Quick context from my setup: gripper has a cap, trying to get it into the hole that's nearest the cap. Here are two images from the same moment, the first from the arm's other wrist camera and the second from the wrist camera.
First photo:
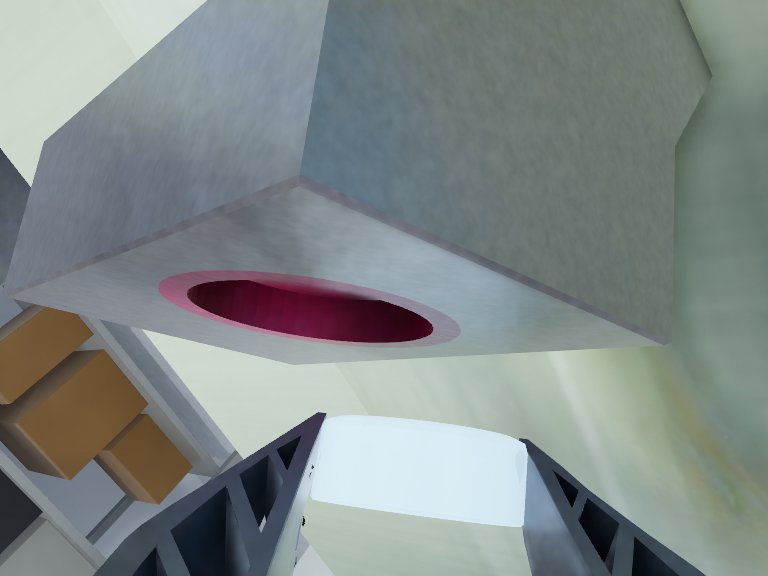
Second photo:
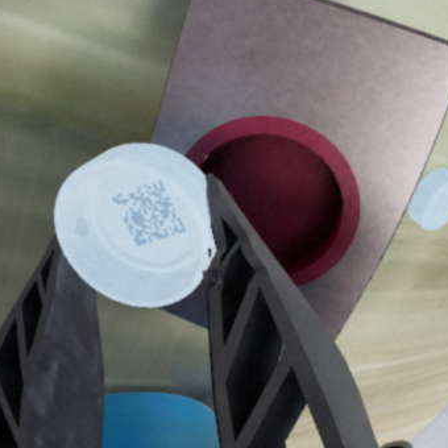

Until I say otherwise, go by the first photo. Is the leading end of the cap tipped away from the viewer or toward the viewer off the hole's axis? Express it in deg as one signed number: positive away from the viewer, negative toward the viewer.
+1

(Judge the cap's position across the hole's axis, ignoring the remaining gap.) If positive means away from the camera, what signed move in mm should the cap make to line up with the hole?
-10.9 mm

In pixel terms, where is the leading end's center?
[424, 430]

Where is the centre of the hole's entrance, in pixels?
[311, 316]

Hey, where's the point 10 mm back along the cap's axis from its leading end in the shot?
[417, 495]

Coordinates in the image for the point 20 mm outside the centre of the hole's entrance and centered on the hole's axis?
[290, 453]

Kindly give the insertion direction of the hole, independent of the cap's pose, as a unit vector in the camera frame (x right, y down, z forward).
[0.12, -0.96, 0.26]

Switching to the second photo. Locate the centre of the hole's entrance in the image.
[263, 209]

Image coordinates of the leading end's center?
[150, 212]

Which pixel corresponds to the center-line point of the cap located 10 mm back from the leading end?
[131, 233]

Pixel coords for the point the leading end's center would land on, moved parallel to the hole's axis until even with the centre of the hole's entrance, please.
[171, 190]

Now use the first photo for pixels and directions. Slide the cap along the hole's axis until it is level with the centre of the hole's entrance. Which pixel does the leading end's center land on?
[433, 345]
